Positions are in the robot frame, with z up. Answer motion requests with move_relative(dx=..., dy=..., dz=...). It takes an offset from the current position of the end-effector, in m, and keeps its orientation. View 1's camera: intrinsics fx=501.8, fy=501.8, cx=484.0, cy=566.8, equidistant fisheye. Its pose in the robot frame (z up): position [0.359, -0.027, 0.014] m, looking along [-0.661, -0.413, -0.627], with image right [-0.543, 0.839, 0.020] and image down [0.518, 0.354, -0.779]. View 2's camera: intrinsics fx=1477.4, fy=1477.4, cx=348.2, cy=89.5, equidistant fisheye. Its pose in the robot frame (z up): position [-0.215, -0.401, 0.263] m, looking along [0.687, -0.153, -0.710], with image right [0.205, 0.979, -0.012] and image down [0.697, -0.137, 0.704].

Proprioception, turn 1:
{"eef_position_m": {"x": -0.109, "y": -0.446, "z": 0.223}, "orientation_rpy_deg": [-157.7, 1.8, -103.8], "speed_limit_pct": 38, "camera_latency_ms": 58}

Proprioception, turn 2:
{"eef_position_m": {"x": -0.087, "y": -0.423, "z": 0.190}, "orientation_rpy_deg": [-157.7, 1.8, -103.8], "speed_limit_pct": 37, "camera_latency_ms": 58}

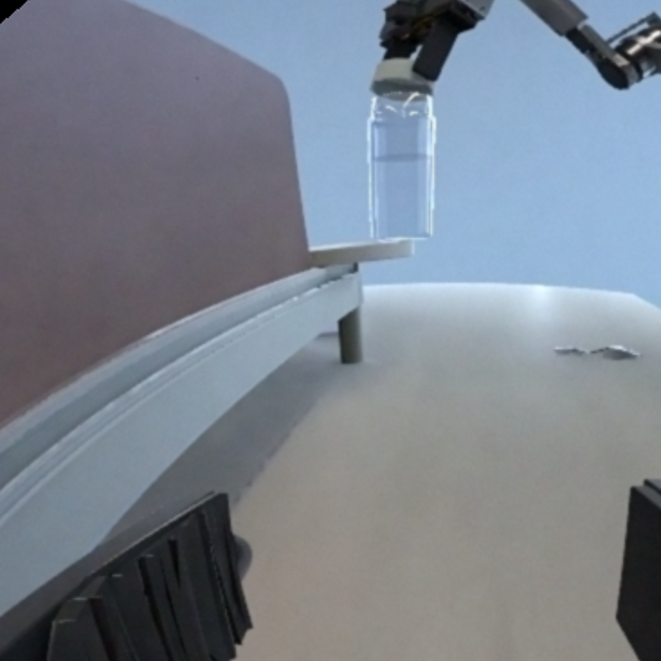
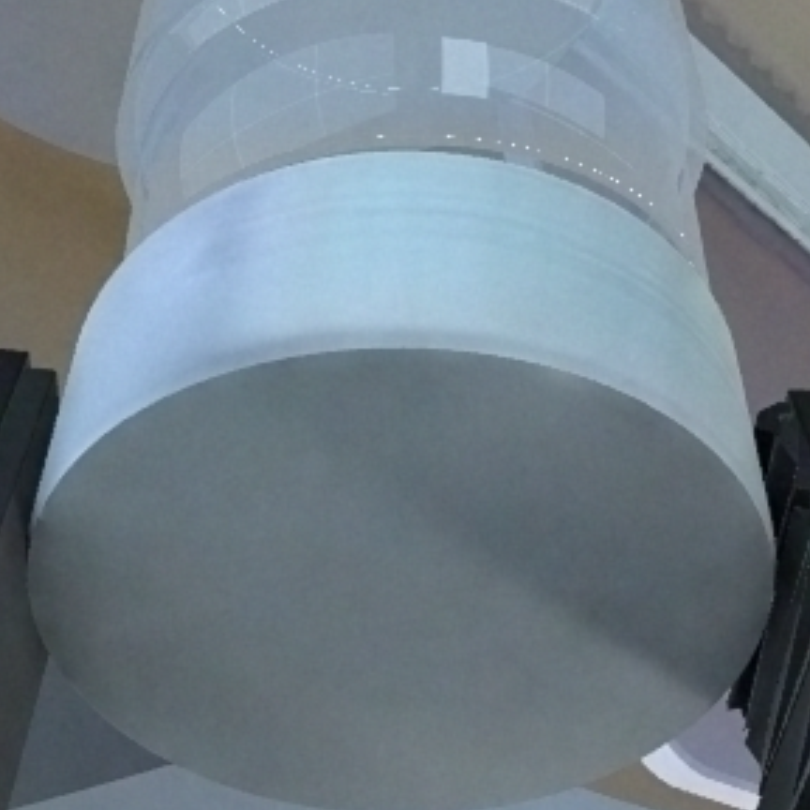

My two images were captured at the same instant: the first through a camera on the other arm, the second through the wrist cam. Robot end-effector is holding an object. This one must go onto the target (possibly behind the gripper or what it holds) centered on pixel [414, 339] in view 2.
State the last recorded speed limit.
37%
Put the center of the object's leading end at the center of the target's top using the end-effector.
move_relative(dx=0.001, dy=0.001, dz=-0.012)
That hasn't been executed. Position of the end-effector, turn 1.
{"x": -0.109, "y": -0.446, "z": 0.223}
